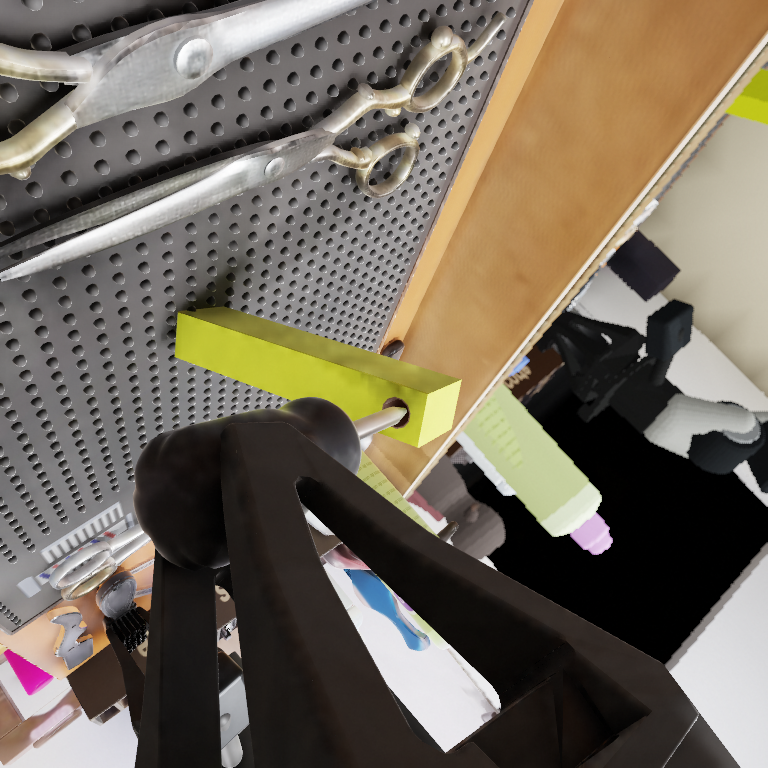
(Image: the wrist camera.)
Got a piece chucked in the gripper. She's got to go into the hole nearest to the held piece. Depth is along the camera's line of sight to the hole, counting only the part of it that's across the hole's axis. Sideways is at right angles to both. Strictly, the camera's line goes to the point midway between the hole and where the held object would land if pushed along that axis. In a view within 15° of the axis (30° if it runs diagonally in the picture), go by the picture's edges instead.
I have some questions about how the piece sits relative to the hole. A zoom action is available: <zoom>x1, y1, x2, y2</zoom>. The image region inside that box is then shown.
<zoom>330, 360, 470, 500</zoom>
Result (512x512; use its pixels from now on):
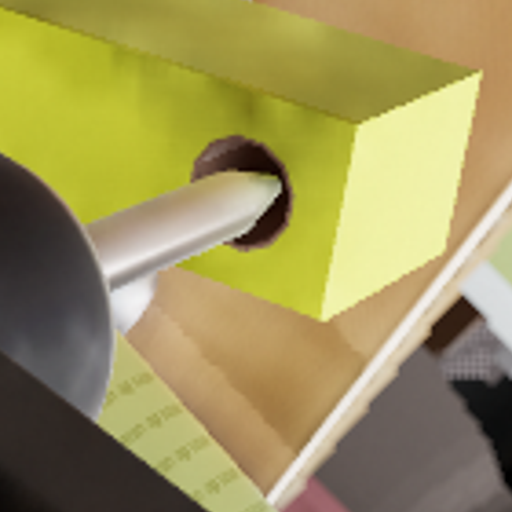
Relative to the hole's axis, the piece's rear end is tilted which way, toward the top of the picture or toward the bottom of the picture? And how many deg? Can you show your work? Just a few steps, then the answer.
Leading end at (274, 184)
30 mm back along its center line: (59, 274)
If it were straight, that would be at (57, 282)
The difference has a component of 6.5 px toward the top of the picture
At about 15.45 px/mm, that's 6.5 / 15.45 = 0.4 mm
Its rear end leans asin(0.4 / 30) = 1° that way, so its leading end points toward the bottom of the picture
Answer: Up, 1°
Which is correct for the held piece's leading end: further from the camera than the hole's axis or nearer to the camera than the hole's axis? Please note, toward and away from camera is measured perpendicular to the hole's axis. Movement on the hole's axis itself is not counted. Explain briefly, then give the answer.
Leading end at (274, 184), hole at (241, 193)
Gap along the axis ≈ 1.7 mm
Pushed straight in, it lands at (284, 180)
Its miss has a component of 45.4 px nearer to the camera
Scale that way ≈ 11.14 px/mm
Offset = 45.4 / 11.14 = 4.1 mm
Answer: Nearer
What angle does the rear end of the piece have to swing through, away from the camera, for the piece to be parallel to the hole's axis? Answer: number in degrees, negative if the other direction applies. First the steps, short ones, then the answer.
Leading end at (274, 184)
30 mm back along its center line: (59, 274)
If it were straight, that would be at (57, 282)
The difference has a component of 4.6 px nearer to the camera
At about 12.43 px/mm, that's 4.6 / 12.43 = 0.4 mm
Its rear end leans asin(0.4 / 30) = 1° that way, so its leading end points further from the camera
Answer: 1
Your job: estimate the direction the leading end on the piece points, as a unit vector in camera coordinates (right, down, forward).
[0.49, -0.16, 0.86]
